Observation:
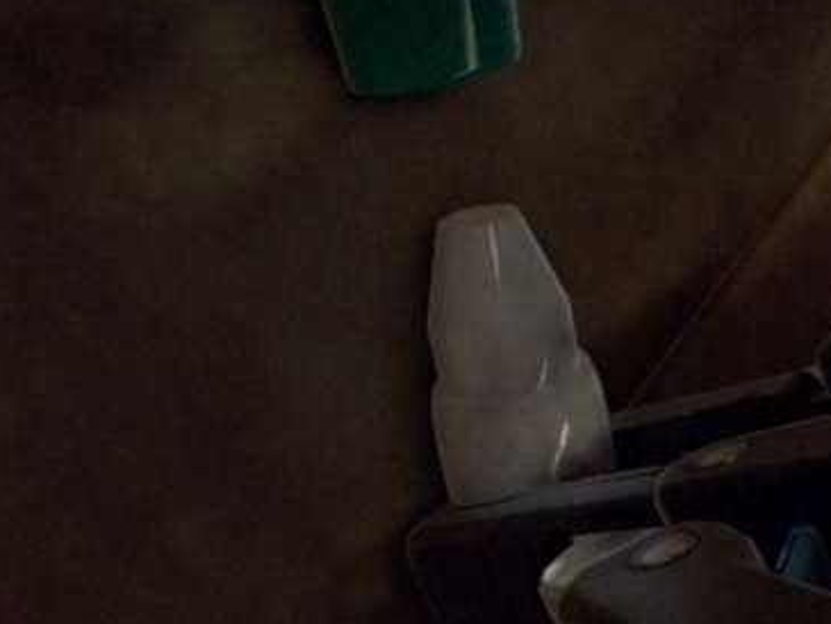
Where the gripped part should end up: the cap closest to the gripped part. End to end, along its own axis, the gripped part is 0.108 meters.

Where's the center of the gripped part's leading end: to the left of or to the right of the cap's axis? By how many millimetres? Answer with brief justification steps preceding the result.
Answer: Leading end at [477, 216], cap at [436, 72]
Gap along the axis ≈ 14.7 mm
Pushed straight in, it lands at [445, 65]
Its miss has a component of 10.2 px to the right
Scale that way ≈ 10.81 px/mm
Offset = 10.2 / 10.81 = 0.9 mm
=> Right, 0.9 mm

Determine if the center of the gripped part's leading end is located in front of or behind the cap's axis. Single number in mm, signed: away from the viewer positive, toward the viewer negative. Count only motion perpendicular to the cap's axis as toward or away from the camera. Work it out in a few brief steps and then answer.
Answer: Leading end at [477, 216], cap at [436, 72]
Gap along the axis ≈ 14.7 mm
Pushed straight in, it lands at [445, 65]
Its miss has a component of 4.8 px away from the viewer
Scale that way ≈ 1.66 px/mm
Offset = 4.8 / 1.66 = 2.9 mm
=> +2.9

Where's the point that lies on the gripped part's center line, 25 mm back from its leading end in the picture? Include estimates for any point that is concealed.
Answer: [527, 448]

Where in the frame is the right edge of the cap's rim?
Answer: [514, 56]

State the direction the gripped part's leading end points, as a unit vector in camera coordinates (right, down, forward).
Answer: [-0.18, -0.90, -0.40]

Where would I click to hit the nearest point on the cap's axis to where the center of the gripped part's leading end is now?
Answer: [469, 226]

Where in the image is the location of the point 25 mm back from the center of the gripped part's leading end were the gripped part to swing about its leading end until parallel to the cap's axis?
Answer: [527, 448]
